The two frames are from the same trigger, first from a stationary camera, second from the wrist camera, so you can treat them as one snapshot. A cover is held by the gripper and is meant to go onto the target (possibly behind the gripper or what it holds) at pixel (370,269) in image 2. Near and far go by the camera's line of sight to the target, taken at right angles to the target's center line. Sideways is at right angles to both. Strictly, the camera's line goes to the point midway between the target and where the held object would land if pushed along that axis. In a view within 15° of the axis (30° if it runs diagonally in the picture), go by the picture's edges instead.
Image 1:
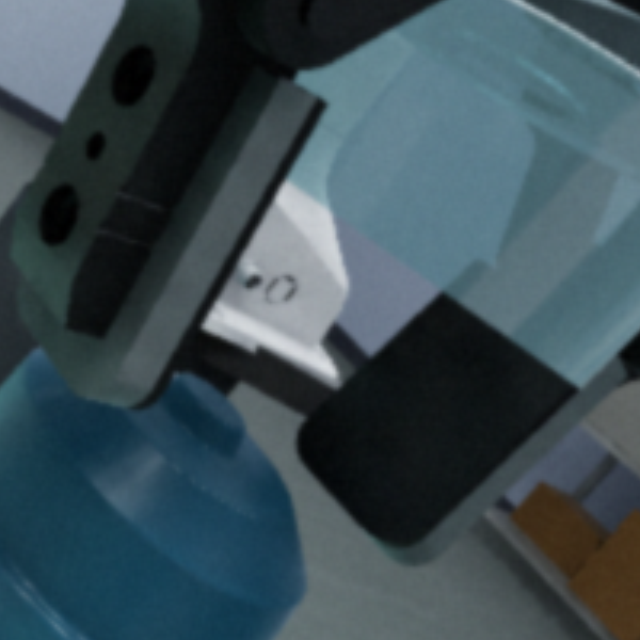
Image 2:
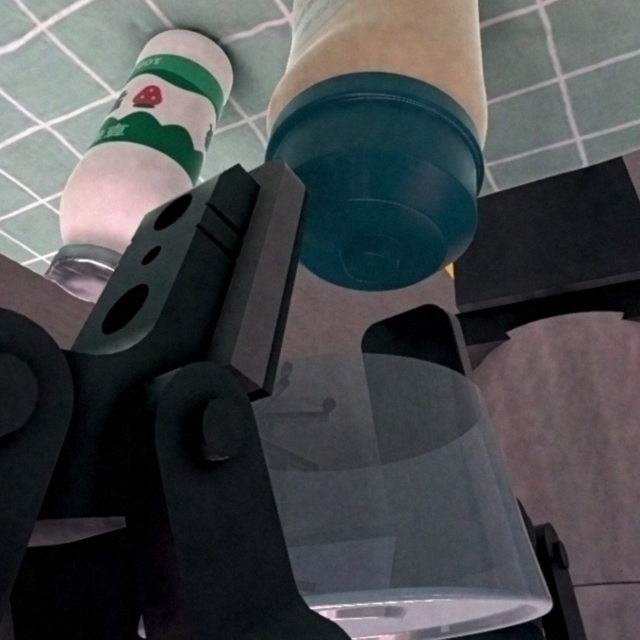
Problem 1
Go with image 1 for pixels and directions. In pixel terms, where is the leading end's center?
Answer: (382, 249)
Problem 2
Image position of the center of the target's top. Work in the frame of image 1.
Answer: (215, 400)
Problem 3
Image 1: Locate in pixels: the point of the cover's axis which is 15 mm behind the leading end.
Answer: (461, 144)
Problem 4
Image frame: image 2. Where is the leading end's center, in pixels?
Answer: (336, 423)
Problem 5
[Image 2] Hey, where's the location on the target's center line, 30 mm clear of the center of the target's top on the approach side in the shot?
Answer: (363, 431)
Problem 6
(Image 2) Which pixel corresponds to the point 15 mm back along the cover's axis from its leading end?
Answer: (338, 531)
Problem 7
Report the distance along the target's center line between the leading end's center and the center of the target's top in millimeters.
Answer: 27.9 mm
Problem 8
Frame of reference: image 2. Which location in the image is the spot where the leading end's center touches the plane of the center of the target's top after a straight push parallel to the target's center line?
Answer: (347, 276)
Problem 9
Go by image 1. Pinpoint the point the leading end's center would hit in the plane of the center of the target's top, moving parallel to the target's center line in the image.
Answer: (235, 429)
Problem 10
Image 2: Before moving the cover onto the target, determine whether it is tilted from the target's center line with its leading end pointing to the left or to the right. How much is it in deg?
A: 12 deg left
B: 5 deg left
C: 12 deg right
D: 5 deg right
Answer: B
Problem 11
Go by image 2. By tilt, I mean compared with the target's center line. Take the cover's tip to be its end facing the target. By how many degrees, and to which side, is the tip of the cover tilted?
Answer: 5° to the left
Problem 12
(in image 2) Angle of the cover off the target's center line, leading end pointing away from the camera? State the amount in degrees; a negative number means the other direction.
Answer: 1
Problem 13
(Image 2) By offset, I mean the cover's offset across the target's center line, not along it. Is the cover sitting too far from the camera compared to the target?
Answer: Yes
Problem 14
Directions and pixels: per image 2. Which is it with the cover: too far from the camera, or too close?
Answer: Too far from the camera, 2.7 mm.
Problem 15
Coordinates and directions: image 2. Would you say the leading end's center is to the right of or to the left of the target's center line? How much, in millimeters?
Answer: 4.3 mm left
